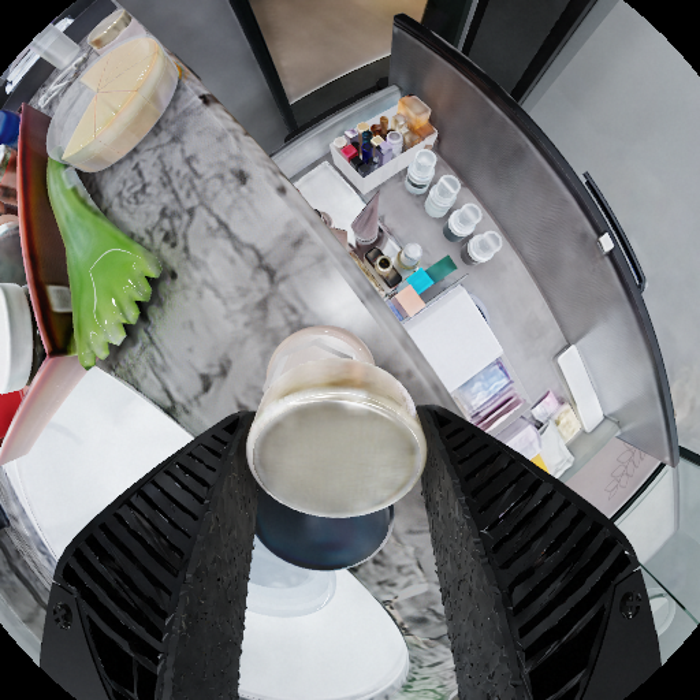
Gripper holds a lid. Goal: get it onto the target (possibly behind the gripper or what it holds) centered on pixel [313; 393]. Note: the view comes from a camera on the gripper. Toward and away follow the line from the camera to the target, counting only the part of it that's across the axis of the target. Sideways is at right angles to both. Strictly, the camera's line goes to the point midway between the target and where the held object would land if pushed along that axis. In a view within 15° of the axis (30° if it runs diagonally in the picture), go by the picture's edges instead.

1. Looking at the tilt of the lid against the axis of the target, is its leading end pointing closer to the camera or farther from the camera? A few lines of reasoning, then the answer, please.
Leading end at (337, 426)
10 mm back along its center line: (336, 458)
If it were straight, that would be at (332, 443)
The difference has a component of 12.5 px farther from the camera
At about 4.73 px/mm, that's 12.5 / 4.73 = 2.6 mm
Its tail end leans asin(2.6 / 10) = 15° that way, so its leading end points closer to the camera
Final answer: closer

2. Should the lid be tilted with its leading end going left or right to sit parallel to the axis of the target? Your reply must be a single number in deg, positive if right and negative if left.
+12

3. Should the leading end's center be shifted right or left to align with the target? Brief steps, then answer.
Leading end at (337, 426), target at (313, 393)
Gap along the axis ≈ 16.8 mm
Pushed straight on, it lands at (342, 405)
Its miss has a component of 32.1 px right
Scale that way ≈ 3.69 px/mm
Offset = 32.1 / 3.69 = 8.7 mm
Final answer: left

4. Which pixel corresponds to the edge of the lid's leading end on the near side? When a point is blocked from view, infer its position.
(376, 363)

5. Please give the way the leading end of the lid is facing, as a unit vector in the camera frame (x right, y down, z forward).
[-0.03, -0.42, 0.91]

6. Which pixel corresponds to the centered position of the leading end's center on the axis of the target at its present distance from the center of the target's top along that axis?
(300, 410)

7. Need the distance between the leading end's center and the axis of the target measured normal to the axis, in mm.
8.7
